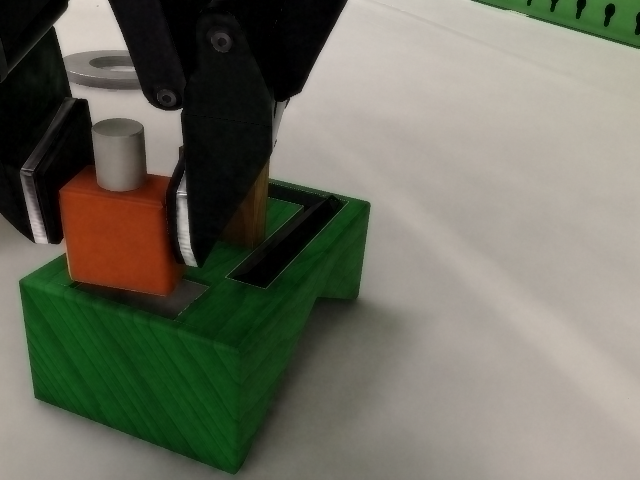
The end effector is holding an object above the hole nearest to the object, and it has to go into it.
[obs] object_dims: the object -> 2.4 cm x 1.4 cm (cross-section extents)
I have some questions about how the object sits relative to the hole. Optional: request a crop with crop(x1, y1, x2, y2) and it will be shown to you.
crop(0, 70, 300, 370)
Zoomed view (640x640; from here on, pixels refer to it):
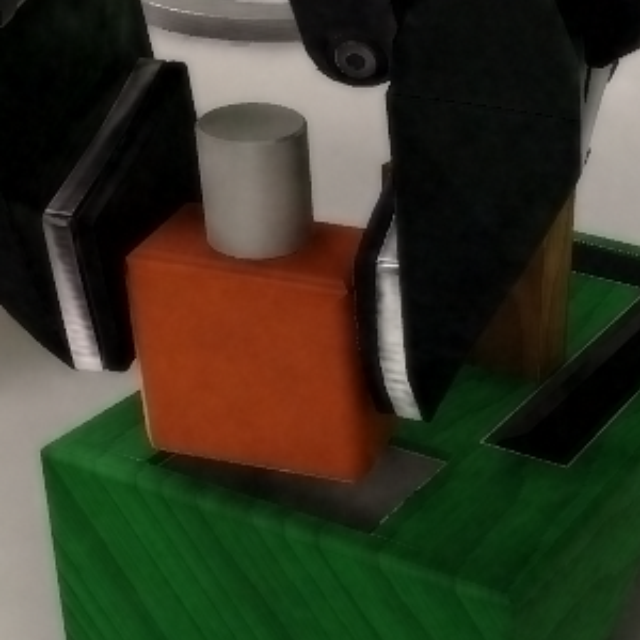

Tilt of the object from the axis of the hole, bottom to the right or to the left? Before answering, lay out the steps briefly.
Bottom at (279, 440)
30 mm back along its center line: (256, 181)
If it were straight, that would be at (266, 171)
The difference has a component of 10.1 px to the left
At about 10.91 px/mm, that's 10.1 / 10.91 = 0.9 mm
Its tail end leans asin(0.9 / 30) = 2° that way, so its bottom points to the right
So: right

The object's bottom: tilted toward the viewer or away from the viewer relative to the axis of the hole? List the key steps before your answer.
If it were straight, the object would be seen about 60° from end-on
It's seen about 55° from end-on
Its tail end leans 60 - 55 = 5° toward the viewer, so its bottom points away from the viewer
So: away

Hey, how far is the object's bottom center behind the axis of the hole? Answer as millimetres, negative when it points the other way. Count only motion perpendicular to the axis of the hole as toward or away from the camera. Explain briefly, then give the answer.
Bottom at (279, 440), hole at (304, 458)
Gap along the axis ≈ 2.8 mm
Pushed straight in, it lands at (280, 462)
Its miss has a component of 3.0 px toward the viewer
Scale that way ≈ 4.85 px/mm
Offset = 3.0 / 4.85 = 0.6 mm
So: -0.6

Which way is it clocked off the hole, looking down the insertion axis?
Counterclockwise

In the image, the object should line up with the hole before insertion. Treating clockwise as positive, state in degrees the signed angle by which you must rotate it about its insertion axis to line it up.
+12°
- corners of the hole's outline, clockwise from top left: (150, 461), (248, 395), (451, 455), (367, 530)
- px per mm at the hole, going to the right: 9.6
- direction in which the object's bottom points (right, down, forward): [-0.08, 0.85, 0.53]
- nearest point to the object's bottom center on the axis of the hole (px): (303, 435)
